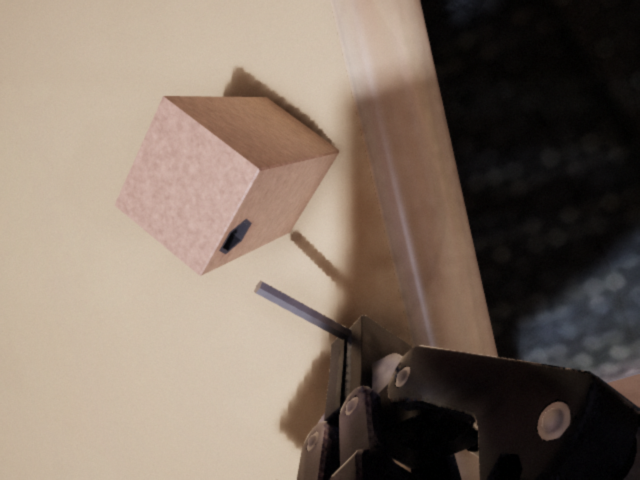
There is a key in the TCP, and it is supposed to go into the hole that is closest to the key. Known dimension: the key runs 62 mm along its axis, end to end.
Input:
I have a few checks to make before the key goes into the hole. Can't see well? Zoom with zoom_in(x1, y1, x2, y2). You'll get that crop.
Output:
zoom_in(170, 180, 370, 380)
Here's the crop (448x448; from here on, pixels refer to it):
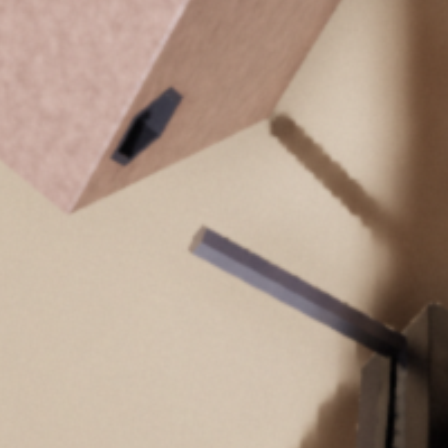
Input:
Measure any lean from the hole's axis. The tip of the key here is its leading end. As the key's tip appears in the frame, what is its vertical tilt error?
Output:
Tip tilted down
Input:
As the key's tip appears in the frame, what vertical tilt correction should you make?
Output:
Tip tilted up
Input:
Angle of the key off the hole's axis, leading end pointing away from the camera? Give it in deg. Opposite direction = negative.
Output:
-30
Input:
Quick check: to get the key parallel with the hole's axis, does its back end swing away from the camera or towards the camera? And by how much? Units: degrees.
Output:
towards, 30°
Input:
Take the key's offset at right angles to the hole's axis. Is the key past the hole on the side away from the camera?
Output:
Yes
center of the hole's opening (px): (147, 127)
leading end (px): (197, 239)
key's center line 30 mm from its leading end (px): (380, 339)
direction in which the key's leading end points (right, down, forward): [-0.80, -0.49, -0.34]
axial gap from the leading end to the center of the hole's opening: 10.8 mm
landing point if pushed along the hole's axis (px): (134, 188)
